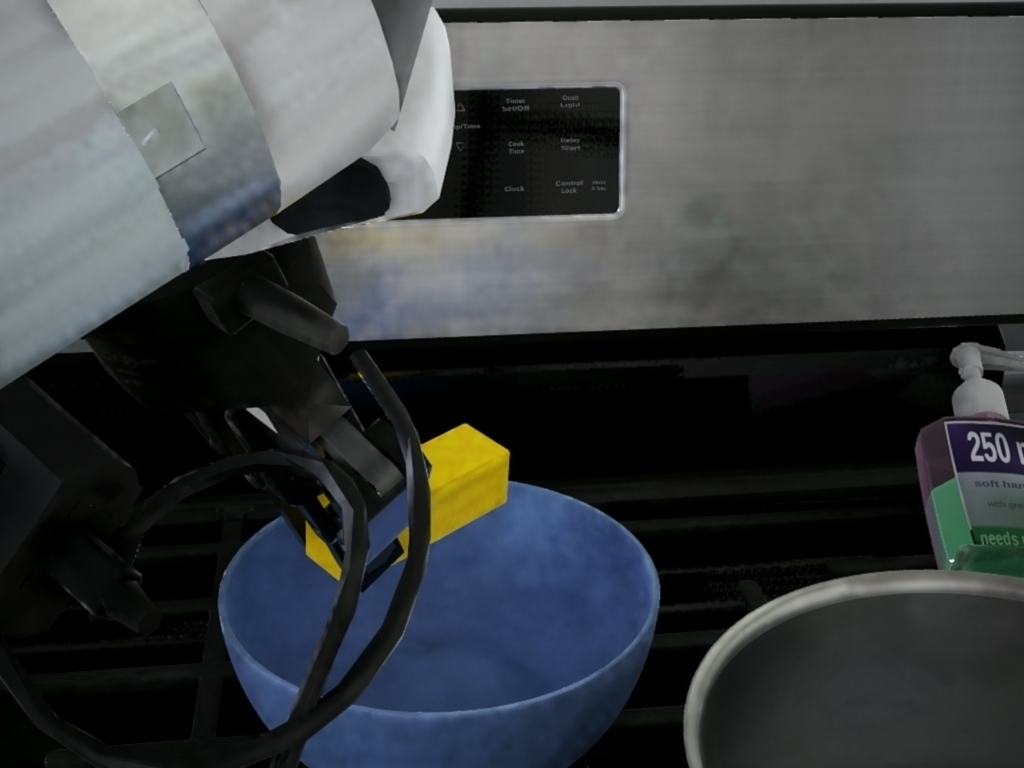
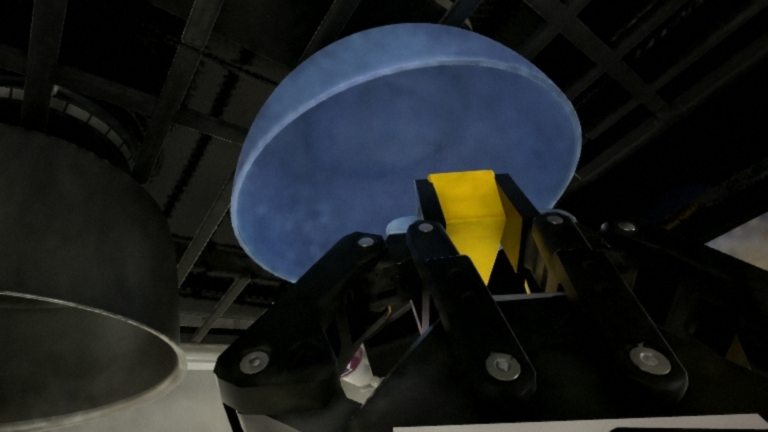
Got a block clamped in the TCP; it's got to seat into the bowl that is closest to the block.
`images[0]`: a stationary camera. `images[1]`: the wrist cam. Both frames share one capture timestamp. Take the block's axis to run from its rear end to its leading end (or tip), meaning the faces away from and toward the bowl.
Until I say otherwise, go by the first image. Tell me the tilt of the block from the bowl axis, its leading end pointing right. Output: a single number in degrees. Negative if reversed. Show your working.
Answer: Leading end at (409, 528)
10 mm back along its center line: (410, 507)
If it were straight, that would be at (409, 505)
The difference has a component of 1.0 px right
At about 2.6 px/mm, that's 1.0 / 2.6 = 0.4 mm
Its rear end leans asin(0.4 / 10) = 2° that way, so its leading end points left
Final answer: -2
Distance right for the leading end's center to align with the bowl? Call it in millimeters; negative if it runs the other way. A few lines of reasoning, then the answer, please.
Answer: Leading end at (409, 528), bowl at (440, 580)
Gap along the axis ≈ 18.4 mm
Pushed straight in, it lands at (410, 568)
Its miss has a component of 29.6 px left
Scale that way ≈ 2.56 px/mm
Offset = 29.6 / 2.56 = 11.6 mm
Final answer: 11.6
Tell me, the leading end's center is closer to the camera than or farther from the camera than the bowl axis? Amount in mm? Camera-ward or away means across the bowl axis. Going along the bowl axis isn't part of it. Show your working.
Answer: The first image: leading end at (409, 528), bowl at (440, 580)
The second image: leading end at (450, 231), bowl at (411, 209)
Let g be the gap along the axis, d the offset away from the first image's camera, and s the offset to the right in the first image
s ≈ -11.6 mm
In the first image it looks 20.3 mm out along the axis: 0.84 g + 0.55 d + 0.01 s = 20.3
In the second image it looks 14.7 mm across the axis (right is positive): 0.62 d - 0.79 s = 14.7
Solving: g = 18.5 mm, d = 8.9 mm
Final answer: farther, 8.9 mm
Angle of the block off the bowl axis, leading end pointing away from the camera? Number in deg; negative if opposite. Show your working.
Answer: Leading end at (409, 528)
10 mm back along its center line: (410, 507)
If it were straight, that would be at (409, 505)
The difference has a component of 1.7 px closer to the camera
At about 1.31 px/mm, that's 1.7 / 1.31 = 1.3 mm
Its rear end leans asin(1.3 / 10) = 7° that way, so its leading end points farther from the camera
Final answer: 7
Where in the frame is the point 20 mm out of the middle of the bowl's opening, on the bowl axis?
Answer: (439, 536)
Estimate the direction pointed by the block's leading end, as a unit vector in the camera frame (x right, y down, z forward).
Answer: [-0.05, 0.84, 0.53]
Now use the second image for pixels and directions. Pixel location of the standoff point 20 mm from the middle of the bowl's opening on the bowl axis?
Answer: (421, 243)
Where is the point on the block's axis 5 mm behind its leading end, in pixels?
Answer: (452, 240)
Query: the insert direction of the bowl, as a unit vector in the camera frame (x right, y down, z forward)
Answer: [-0.19, -0.79, 0.58]
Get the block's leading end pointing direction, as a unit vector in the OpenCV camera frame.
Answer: [-0.07, -0.77, 0.63]
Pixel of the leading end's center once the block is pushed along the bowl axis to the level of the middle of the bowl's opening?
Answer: (440, 201)
